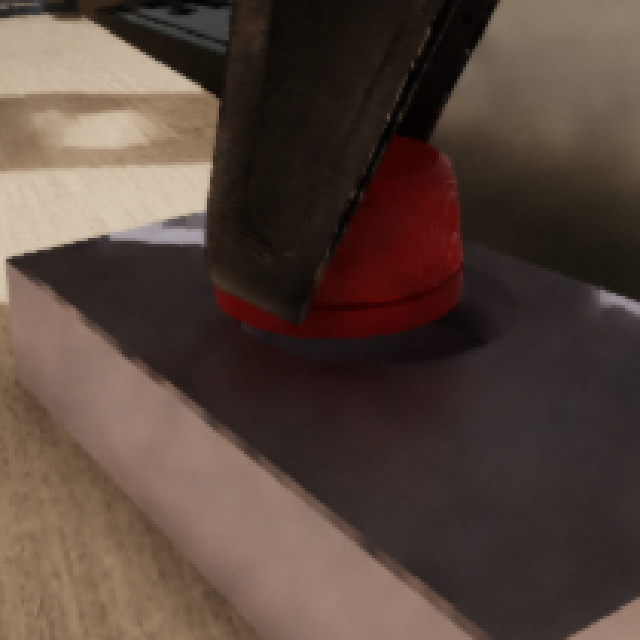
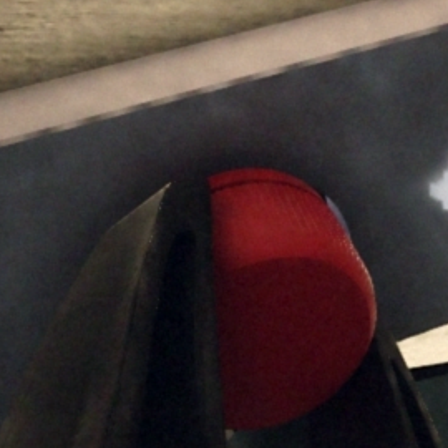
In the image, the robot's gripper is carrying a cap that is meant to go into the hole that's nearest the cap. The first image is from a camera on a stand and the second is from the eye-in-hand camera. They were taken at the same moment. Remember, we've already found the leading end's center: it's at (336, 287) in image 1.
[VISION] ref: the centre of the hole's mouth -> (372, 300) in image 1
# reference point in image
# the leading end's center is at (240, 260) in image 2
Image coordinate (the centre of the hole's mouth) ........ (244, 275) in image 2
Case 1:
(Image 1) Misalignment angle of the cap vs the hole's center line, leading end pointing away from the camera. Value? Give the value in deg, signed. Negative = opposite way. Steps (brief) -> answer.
If it were straight, the cap would be seen about 68° from end-on
It's seen about 68° from end-on
Its back end leans 68 - 68 = 0°
=> 0
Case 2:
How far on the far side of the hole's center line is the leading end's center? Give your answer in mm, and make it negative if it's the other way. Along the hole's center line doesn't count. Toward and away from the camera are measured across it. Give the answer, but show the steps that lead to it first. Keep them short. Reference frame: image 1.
Image 1: leading end at (336, 287), hole at (372, 300)
Image 2: leading end at (240, 260), hole at (244, 275)
Let g be the gap along the axis, d the offset away from image 1's camera, and s the offset to the right in image 1
s ≈ -4.5 mm
In image 1 it looks 1.7 mm out along the axis: 0.92 g + 0.39 d + 0.01 s = 1.7
In image 2 it looks 0.1 mm across the axis (right is positive): 0.74 d - 0.68 s = 0.1
Solving: g = 3.6 mm, d = -4.0 mm
=> -4.0
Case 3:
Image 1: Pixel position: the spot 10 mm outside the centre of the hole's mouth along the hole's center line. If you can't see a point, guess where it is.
(370, 227)
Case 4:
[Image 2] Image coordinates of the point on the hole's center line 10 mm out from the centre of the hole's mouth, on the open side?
(261, 321)
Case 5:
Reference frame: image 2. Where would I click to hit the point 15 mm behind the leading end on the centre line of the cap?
(267, 335)
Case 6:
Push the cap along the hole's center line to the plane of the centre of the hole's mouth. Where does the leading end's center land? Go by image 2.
(234, 245)
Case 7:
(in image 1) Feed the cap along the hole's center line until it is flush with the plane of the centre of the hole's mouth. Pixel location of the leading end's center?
(337, 313)
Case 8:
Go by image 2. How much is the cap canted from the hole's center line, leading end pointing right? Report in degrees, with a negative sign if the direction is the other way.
0
